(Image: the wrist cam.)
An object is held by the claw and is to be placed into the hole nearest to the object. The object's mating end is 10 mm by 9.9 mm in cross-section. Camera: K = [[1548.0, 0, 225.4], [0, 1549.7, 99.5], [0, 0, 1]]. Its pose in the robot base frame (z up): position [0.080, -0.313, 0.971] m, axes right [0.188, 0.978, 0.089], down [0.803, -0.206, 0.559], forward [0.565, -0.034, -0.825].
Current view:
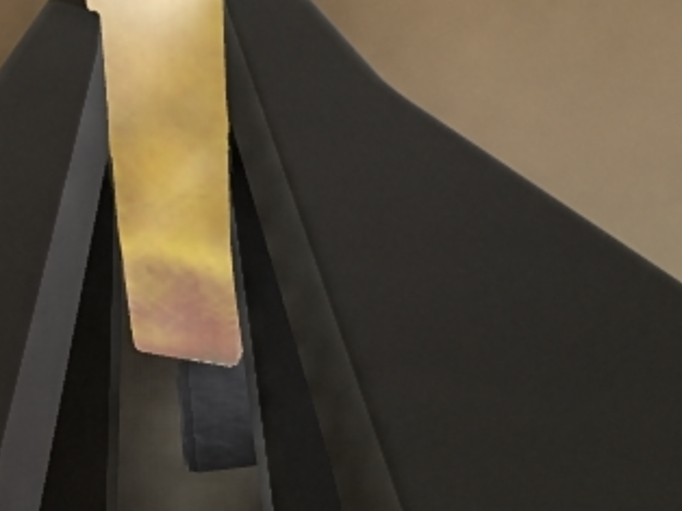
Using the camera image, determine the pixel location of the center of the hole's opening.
[257, 406]

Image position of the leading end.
[197, 328]

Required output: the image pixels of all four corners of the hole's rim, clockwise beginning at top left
[174, 358], [324, 343], [347, 457], [184, 473]

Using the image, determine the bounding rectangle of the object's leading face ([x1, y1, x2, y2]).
[136, 287, 255, 372]

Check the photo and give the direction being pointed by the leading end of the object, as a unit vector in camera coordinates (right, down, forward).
[0.04, 0.84, 0.55]

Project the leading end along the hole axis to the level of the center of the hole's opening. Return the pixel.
[202, 385]

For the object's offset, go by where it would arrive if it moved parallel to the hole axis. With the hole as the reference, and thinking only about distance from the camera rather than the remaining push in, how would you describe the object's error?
Further from the camera than the target

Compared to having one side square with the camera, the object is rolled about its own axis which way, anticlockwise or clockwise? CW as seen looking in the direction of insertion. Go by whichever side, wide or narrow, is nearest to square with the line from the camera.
Clockwise

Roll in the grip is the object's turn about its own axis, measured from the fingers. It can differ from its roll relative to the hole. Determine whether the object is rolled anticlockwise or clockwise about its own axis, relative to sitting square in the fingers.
Clockwise

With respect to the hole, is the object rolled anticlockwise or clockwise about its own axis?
Clockwise

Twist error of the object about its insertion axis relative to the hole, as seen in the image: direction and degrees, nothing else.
clockwise 13.1°

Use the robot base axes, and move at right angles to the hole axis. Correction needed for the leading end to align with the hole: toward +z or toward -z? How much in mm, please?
3.1 mm +z

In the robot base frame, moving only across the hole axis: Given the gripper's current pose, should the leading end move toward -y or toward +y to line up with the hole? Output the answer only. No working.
+y

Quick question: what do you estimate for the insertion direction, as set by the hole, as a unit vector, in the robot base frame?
[0.99, -0.14, 0.00]

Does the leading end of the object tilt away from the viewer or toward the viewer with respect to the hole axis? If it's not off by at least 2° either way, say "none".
none

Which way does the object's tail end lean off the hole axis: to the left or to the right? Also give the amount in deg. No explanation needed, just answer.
0.3° right

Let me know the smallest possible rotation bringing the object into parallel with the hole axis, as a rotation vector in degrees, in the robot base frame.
[0, 1, 0]
